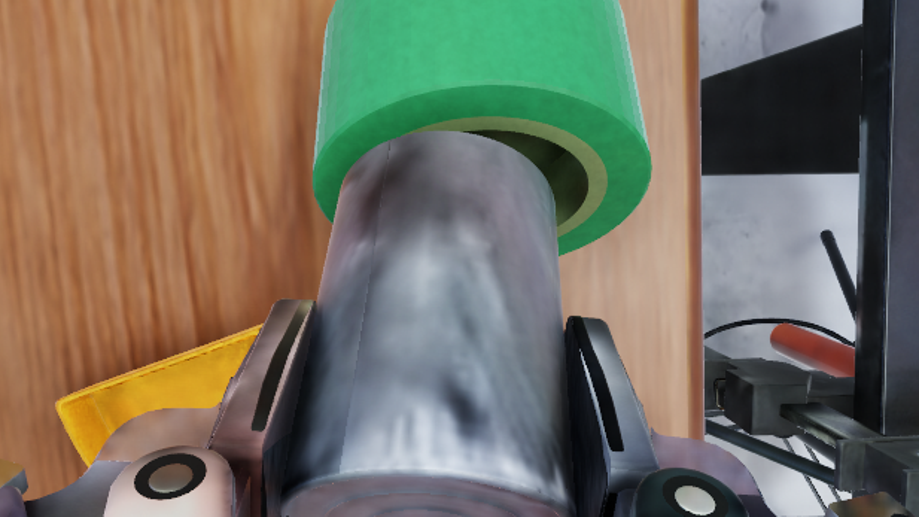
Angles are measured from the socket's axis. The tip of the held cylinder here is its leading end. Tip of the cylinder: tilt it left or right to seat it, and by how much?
Left by 3°

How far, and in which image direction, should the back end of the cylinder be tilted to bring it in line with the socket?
3° to the right

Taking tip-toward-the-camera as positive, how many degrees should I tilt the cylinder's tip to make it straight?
11 degrees

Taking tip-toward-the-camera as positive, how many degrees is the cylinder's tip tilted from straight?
-11 degrees

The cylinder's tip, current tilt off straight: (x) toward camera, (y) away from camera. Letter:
y

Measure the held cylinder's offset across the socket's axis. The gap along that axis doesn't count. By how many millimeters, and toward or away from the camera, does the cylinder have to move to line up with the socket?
12 mm away from the camera.

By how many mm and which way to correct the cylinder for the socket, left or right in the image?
7 mm right

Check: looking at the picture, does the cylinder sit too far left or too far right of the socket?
Too far left

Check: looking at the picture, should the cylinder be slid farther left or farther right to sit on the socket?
Farther right
